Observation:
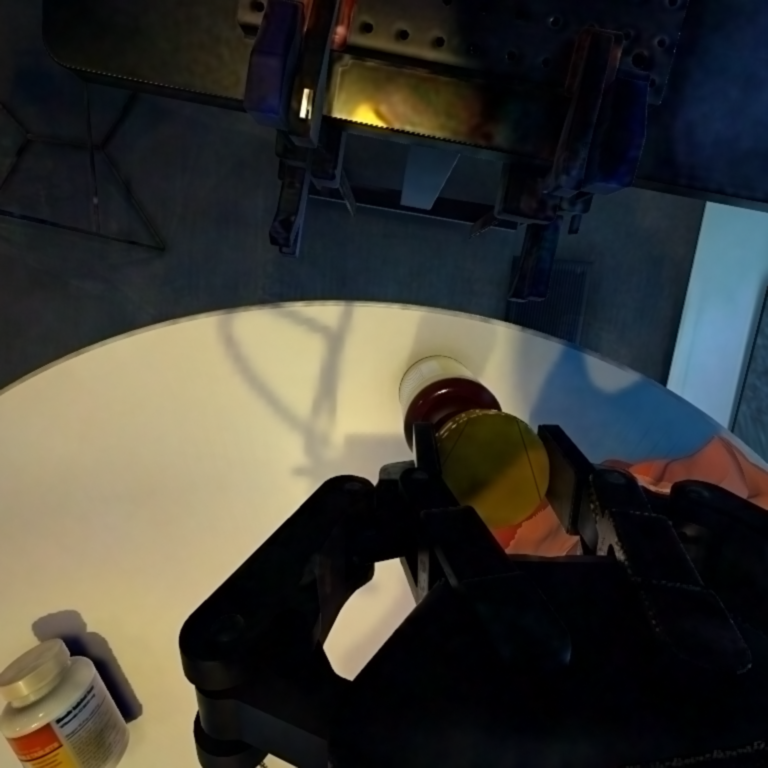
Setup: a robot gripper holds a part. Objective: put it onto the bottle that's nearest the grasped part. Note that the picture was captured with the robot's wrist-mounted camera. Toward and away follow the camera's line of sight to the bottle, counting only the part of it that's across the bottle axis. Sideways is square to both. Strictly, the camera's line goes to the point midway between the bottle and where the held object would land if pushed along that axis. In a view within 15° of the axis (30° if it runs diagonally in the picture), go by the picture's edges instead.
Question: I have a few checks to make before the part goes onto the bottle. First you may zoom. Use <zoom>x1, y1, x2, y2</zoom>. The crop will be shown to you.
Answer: <zoom>380, 320, 570, 510</zoom>
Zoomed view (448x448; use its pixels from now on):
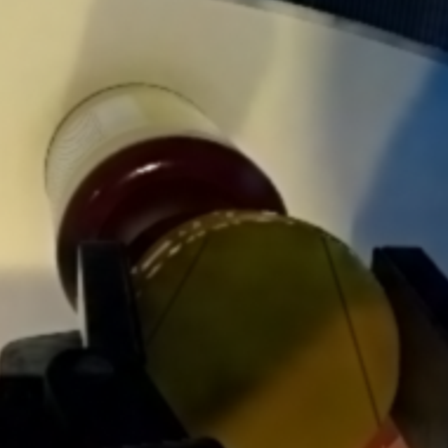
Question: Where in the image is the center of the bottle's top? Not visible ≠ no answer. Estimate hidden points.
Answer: (197, 297)
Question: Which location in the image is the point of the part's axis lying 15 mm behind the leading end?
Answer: (262, 358)
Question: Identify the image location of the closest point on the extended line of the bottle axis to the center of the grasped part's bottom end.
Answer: (229, 361)
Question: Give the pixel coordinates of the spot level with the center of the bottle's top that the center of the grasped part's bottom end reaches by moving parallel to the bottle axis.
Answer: (206, 274)
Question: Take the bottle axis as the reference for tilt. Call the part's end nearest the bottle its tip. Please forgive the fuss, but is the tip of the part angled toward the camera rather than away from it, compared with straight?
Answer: No
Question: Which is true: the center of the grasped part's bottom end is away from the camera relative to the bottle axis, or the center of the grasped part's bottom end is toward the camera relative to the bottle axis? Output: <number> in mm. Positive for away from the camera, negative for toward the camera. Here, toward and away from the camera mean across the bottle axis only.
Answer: -3.0
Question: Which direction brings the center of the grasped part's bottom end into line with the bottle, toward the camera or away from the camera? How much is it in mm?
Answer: Away, 3.0 mm
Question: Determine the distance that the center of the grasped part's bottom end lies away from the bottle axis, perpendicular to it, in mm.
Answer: 4.6 mm
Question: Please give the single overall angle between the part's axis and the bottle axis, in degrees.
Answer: 10 deg
